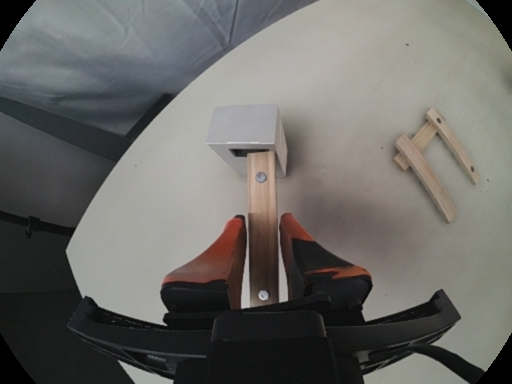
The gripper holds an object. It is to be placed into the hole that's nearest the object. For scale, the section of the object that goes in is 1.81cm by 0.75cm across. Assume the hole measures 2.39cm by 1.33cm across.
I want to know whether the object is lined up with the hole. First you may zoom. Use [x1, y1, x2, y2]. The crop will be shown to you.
[190, 130, 310, 250]
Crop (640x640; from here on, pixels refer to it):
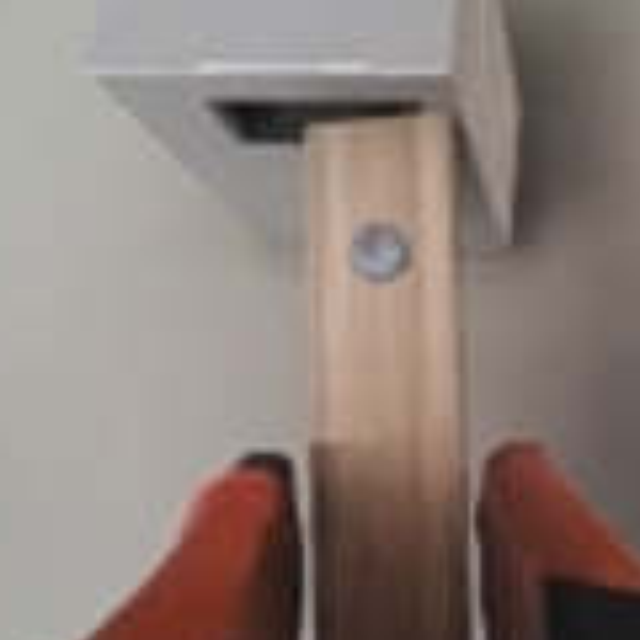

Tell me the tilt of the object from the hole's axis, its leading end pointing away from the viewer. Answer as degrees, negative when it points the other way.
+2.0

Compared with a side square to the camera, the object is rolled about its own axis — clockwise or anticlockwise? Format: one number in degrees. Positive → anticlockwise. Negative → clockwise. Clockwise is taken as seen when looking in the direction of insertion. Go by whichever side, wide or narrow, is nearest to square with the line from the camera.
+8.8

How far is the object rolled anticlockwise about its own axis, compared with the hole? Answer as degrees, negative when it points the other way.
-1.7

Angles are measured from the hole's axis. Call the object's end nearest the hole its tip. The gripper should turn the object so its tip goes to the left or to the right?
So the tip goes to the right.

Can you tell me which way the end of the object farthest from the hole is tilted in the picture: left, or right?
Right

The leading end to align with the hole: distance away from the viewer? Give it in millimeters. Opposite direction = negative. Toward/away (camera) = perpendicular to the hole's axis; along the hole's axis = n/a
+4.5

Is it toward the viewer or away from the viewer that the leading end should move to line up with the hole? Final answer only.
away

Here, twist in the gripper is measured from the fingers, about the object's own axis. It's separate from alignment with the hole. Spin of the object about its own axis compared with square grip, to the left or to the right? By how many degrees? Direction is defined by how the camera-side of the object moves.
left, 9.5°

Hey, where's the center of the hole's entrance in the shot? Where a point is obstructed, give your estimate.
(323, 123)

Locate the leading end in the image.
(380, 128)

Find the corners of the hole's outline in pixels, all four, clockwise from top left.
(222, 103), (402, 105), (419, 145), (253, 140)

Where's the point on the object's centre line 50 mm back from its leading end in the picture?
(392, 522)

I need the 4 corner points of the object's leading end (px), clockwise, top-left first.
(305, 123), (447, 110), (453, 133), (318, 145)

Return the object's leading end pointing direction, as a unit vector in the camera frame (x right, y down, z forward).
[-0.02, -0.98, 0.21]

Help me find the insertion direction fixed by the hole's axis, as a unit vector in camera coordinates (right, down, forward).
[0.12, -0.98, 0.19]

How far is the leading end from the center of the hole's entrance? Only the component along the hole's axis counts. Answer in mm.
1.3 mm

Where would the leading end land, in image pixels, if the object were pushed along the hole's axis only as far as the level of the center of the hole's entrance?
(381, 118)

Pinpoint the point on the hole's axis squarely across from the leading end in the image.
(322, 133)

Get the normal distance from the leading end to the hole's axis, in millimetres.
8.8 mm
